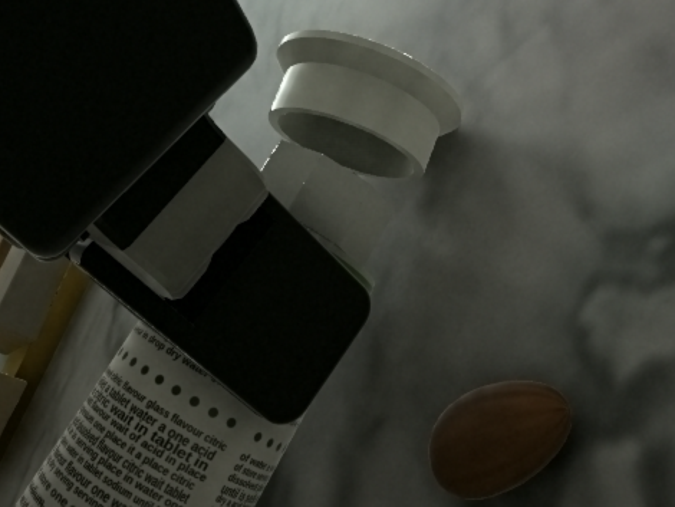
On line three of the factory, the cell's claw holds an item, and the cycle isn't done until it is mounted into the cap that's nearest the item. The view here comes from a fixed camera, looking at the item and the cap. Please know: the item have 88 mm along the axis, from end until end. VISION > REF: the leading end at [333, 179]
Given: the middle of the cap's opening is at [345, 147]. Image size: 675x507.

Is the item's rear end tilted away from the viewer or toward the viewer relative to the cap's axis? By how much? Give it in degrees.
0°

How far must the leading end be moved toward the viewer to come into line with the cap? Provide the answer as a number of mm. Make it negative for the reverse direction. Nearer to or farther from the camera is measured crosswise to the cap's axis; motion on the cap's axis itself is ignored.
-0.4

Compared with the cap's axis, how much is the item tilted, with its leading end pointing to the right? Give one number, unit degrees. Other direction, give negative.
10

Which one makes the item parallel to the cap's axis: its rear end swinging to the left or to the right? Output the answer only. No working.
Right

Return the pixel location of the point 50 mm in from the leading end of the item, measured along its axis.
[156, 470]

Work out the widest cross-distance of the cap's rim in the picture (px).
146 px

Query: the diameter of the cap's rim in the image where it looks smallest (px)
41 px

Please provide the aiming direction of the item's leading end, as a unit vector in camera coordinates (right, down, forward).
[0.47, -0.79, 0.38]

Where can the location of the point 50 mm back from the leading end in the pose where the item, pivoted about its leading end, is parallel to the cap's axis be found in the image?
[208, 494]

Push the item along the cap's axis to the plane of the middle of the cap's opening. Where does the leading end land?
[346, 146]

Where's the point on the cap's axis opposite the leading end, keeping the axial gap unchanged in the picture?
[332, 180]

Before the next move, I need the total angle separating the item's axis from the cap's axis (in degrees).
10°
